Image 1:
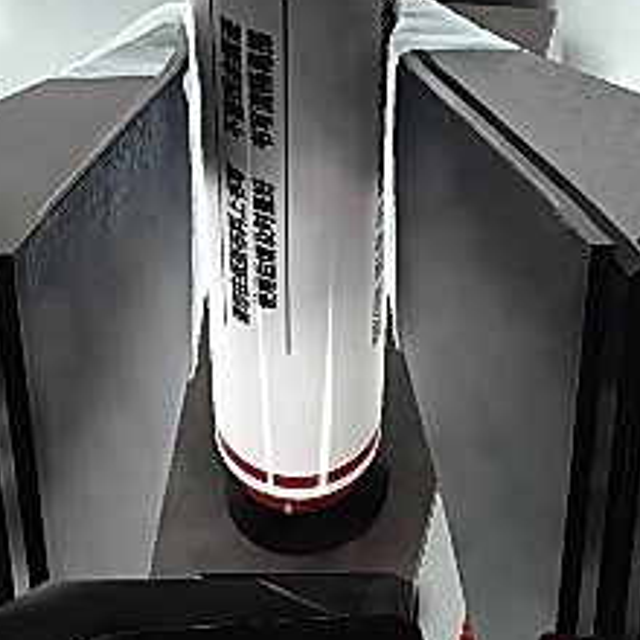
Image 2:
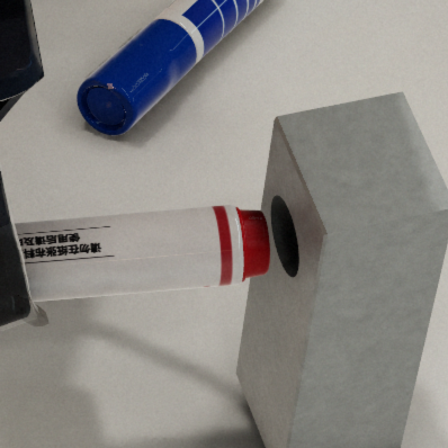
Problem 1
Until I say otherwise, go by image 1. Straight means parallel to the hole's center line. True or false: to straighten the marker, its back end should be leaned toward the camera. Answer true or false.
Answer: false

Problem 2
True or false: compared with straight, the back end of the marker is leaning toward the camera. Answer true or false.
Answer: true

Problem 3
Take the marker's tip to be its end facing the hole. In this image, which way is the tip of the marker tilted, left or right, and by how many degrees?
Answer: Left, 8 degrees

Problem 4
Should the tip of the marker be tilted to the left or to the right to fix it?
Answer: The tip should be tilted to the right.

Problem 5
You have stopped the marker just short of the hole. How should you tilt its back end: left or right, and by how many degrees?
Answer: Left, 8°
